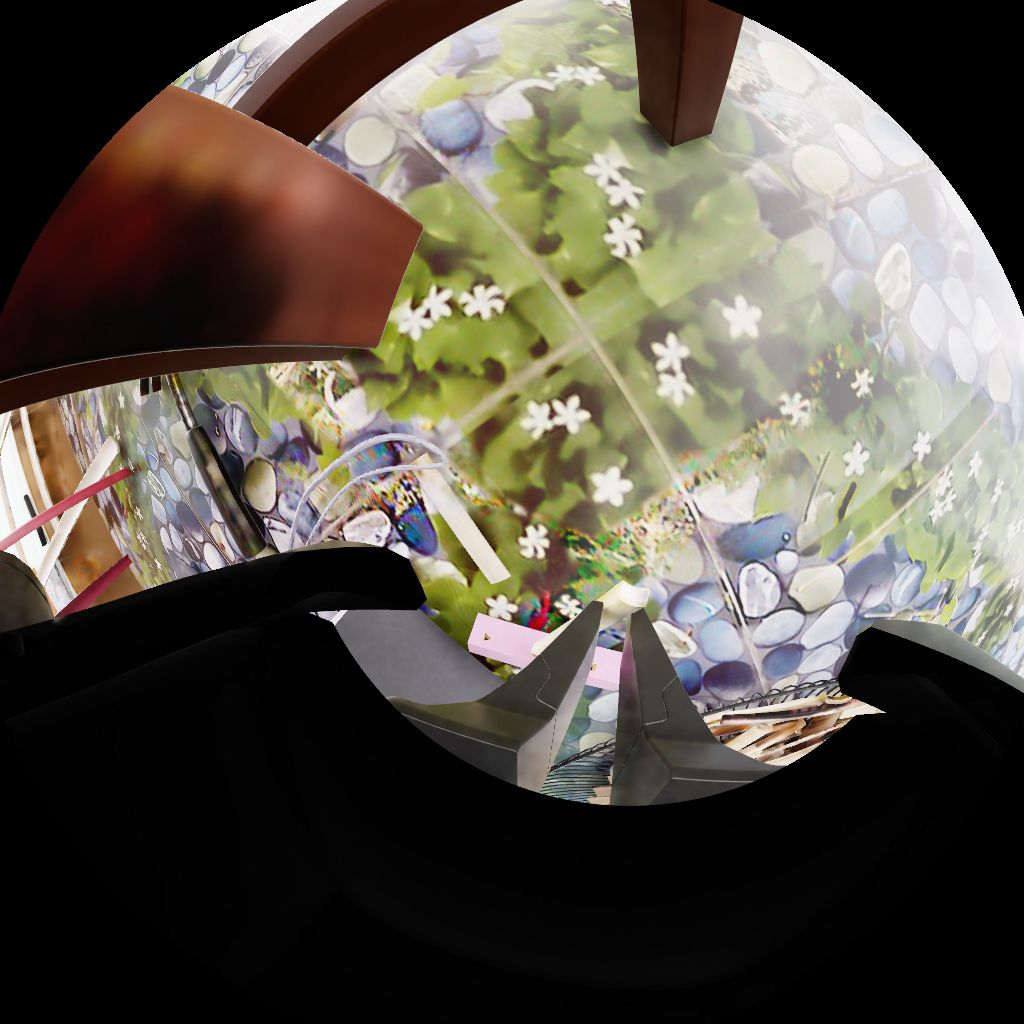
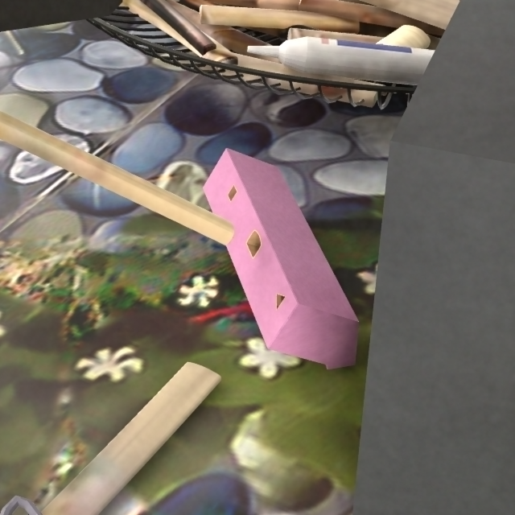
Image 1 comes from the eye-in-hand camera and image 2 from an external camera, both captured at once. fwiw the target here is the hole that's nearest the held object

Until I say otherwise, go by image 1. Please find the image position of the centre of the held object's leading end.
(539, 650)

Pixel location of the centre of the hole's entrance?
(539, 653)

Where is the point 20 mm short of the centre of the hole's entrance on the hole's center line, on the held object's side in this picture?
(544, 646)

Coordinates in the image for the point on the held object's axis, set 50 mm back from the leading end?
(559, 639)

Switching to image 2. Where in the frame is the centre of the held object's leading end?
(230, 233)

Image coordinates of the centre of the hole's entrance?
(254, 243)

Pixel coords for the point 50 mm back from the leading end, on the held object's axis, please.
(117, 180)

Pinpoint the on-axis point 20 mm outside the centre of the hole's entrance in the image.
(211, 228)

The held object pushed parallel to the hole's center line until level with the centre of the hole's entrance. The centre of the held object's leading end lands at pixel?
(257, 242)

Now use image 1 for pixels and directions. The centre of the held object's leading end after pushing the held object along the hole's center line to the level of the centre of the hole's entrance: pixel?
(536, 654)

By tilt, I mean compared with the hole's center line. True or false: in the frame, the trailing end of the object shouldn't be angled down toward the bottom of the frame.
True

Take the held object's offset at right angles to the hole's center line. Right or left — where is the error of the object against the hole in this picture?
Left

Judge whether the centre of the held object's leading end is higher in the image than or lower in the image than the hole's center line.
lower

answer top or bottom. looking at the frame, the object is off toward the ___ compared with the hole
bottom

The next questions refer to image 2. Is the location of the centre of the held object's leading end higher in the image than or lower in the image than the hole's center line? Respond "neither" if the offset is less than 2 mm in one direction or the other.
neither

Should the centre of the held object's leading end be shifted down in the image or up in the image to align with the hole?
down
